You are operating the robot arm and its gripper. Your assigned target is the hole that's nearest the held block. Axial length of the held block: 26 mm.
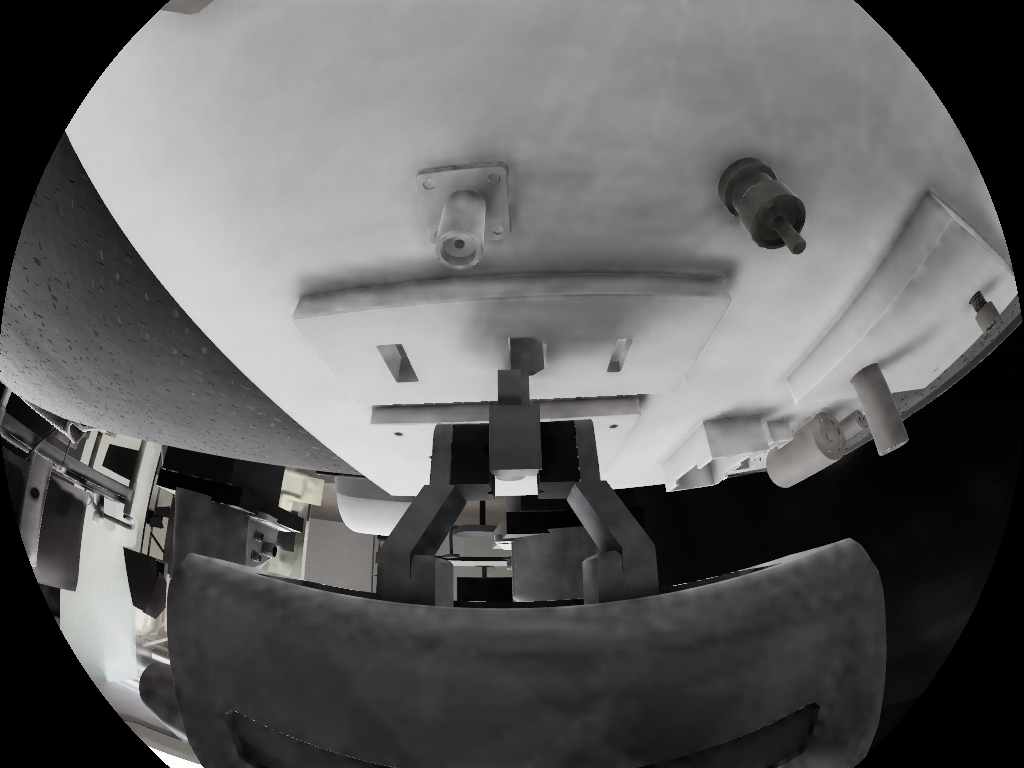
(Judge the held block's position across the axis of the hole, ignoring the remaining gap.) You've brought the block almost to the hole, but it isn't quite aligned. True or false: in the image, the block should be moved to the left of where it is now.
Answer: False
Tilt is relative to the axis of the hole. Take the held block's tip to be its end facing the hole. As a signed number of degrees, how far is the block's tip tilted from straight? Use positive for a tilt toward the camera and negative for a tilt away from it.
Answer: +12°
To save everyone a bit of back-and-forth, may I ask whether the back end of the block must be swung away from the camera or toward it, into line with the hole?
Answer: Toward
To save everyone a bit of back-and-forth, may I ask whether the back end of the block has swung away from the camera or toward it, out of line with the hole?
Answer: Away
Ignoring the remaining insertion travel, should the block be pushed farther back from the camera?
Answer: No.
